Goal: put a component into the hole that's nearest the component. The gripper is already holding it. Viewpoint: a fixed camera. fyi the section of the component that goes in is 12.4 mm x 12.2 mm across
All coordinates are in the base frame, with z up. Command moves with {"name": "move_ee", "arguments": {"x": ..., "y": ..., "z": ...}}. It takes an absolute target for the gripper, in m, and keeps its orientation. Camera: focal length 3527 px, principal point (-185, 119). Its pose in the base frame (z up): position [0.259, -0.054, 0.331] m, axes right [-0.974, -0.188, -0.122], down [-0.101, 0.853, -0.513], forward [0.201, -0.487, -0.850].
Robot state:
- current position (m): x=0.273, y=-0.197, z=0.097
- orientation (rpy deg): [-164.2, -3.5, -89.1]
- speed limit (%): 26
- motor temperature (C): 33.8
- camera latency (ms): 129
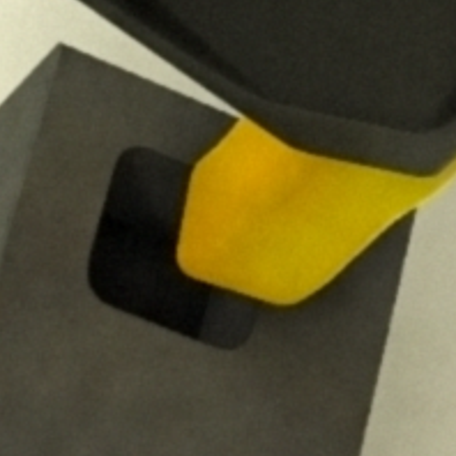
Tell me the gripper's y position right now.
-0.197
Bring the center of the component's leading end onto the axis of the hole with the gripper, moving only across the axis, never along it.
{"name": "move_ee", "arguments": {"x": 0.276, "y": -0.196, "z": 0.099}}
